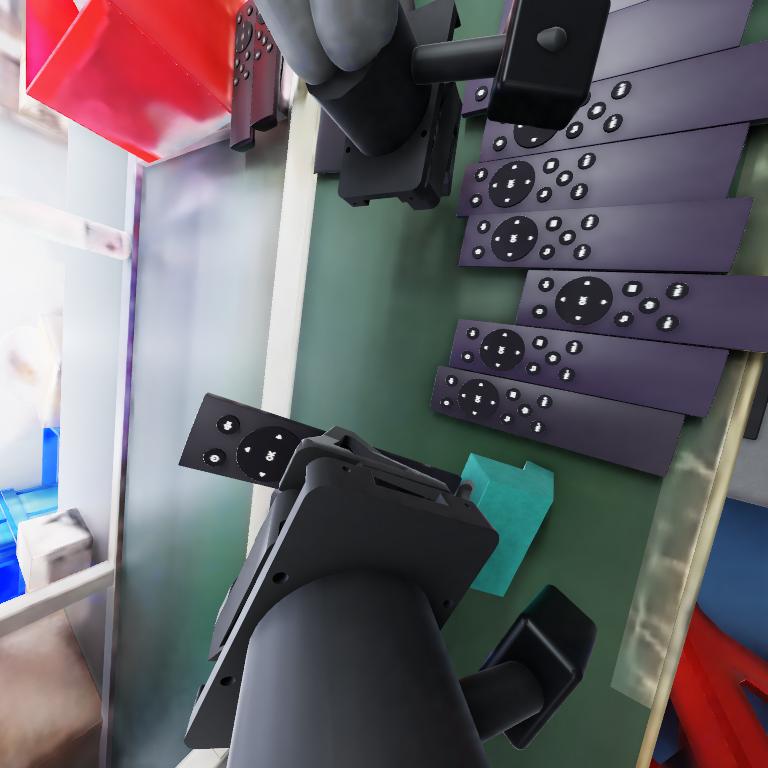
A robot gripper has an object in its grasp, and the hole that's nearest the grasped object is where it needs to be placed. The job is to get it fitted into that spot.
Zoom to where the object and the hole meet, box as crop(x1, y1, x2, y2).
crop(260, 360, 540, 640)
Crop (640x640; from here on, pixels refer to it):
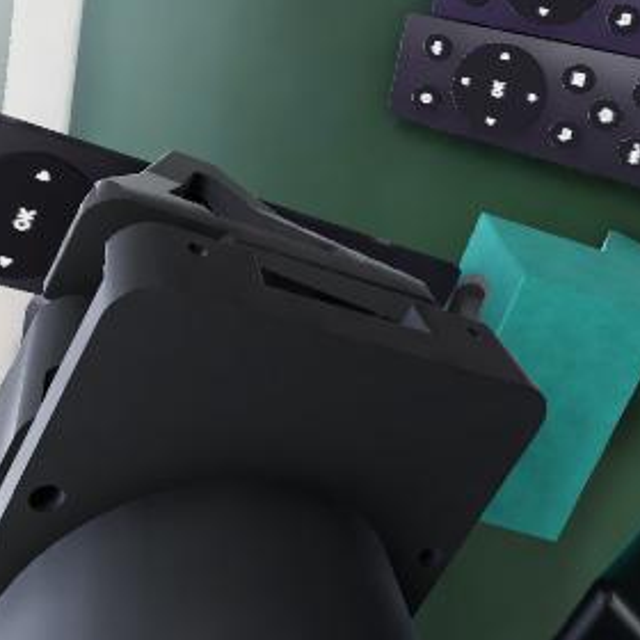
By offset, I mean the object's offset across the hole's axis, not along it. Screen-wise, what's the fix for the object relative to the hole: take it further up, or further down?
Take it further down on the screen.
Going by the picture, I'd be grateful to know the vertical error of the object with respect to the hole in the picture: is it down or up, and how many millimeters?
Up, 5.7 mm
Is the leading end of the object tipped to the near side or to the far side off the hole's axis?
far side
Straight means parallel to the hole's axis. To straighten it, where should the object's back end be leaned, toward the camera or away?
It should be leaned away from the camera.
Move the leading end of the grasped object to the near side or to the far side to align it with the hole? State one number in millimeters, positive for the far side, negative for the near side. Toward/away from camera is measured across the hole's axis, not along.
-4.4
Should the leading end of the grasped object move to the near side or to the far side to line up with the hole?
near side
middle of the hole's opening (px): (449, 342)
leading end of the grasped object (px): (420, 313)
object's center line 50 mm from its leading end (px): (286, 275)
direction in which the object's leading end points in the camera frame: [0.86, 0.37, 0.35]
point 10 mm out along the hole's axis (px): (419, 333)
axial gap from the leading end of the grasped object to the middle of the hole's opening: 9.3 mm
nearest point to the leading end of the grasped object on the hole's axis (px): (421, 334)
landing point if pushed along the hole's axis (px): (447, 322)
